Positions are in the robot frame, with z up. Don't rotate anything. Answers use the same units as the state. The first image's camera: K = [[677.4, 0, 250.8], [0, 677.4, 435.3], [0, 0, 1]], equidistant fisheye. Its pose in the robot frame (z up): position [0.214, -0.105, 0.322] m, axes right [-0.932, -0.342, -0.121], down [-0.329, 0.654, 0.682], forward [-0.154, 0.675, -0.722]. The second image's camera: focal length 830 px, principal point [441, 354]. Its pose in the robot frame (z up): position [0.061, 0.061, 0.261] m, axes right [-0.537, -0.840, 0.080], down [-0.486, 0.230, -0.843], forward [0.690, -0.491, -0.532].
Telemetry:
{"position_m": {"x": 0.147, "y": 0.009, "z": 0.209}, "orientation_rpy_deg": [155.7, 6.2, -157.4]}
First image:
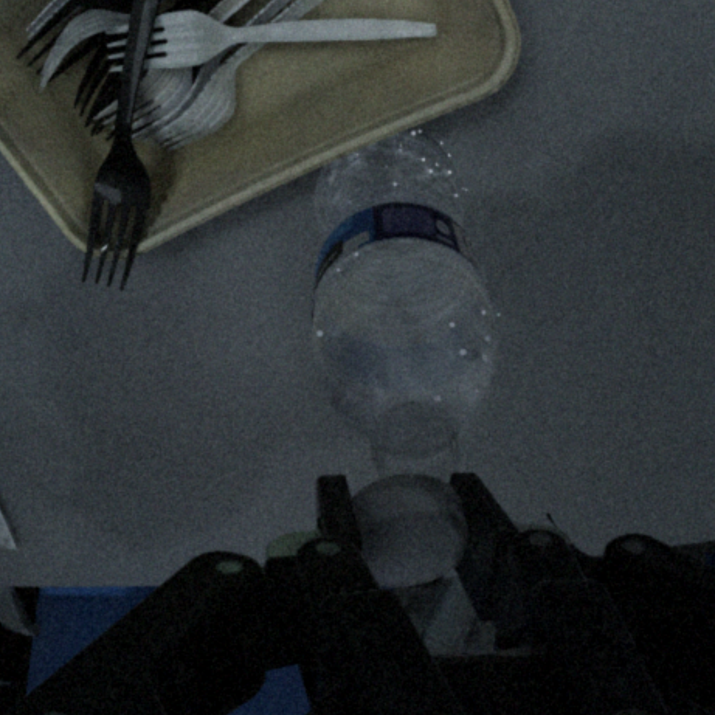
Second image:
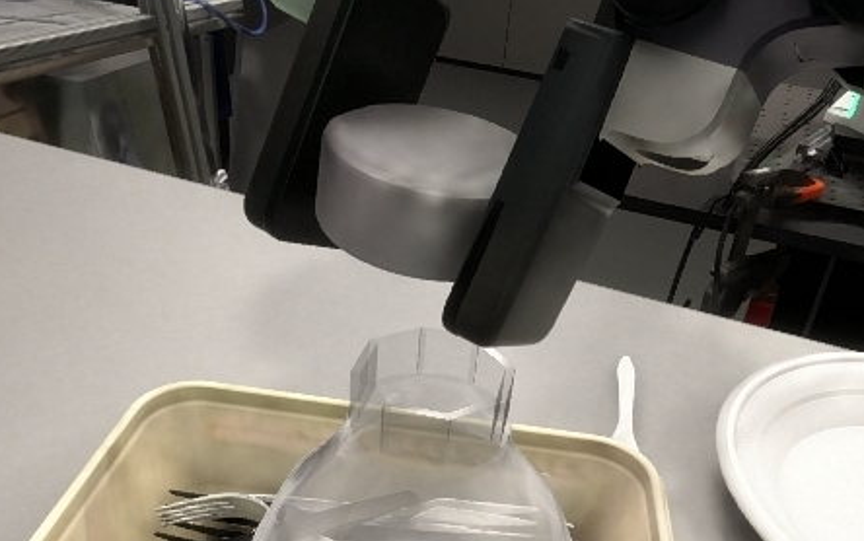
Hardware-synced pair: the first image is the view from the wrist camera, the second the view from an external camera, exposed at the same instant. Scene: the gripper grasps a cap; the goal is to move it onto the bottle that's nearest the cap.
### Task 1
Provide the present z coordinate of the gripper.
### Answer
0.209
